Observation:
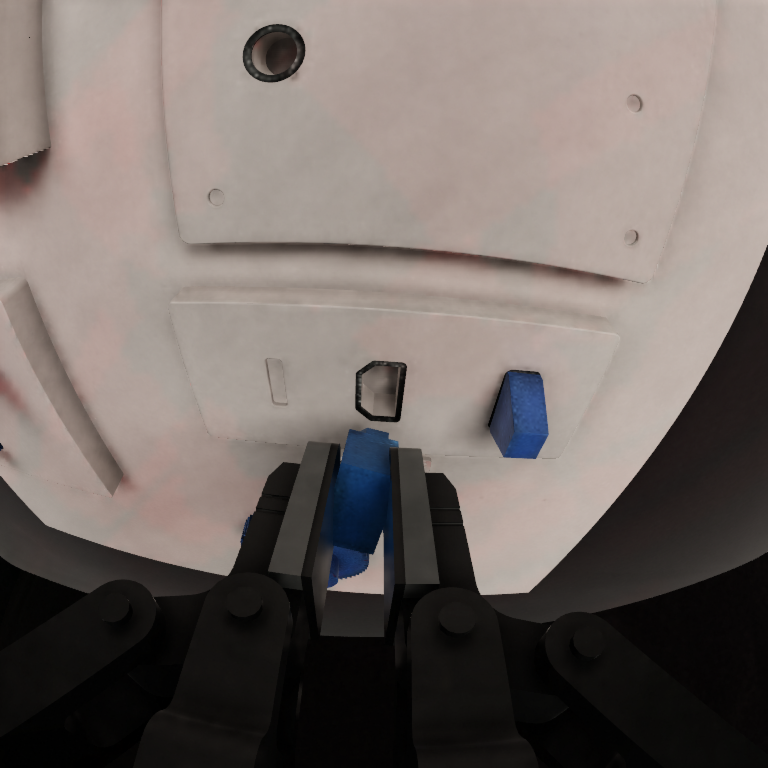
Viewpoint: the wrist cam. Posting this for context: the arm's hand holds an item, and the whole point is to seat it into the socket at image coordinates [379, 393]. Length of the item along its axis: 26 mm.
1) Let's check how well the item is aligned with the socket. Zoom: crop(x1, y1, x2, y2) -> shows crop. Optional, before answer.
crop(230, 290, 500, 560)
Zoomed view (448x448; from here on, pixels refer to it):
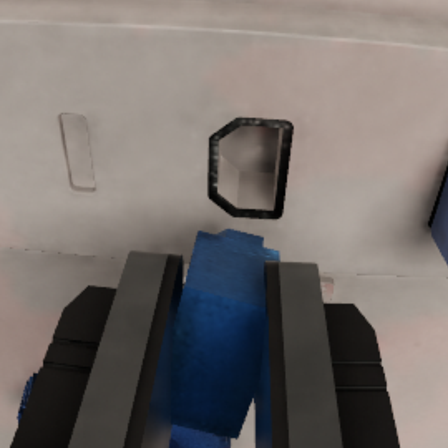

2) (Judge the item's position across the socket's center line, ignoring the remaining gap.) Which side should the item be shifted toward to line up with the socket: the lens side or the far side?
the lens side

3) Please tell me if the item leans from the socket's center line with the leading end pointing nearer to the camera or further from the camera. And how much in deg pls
Further, 25°

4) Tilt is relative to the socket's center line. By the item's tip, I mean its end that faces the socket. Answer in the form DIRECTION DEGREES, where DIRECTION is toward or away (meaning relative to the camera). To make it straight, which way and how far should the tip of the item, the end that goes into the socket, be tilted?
toward 25
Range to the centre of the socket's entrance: 10.4 cm
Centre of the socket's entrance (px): (248, 171)
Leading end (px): (224, 276)
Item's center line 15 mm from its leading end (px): (219, 323)

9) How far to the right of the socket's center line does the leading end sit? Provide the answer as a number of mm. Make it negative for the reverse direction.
-2.4

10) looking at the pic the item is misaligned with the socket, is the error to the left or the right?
to the left
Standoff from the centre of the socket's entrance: 11.4 mm
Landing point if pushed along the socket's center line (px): (229, 225)
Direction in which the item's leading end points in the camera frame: [0.00, -0.28, 0.96]
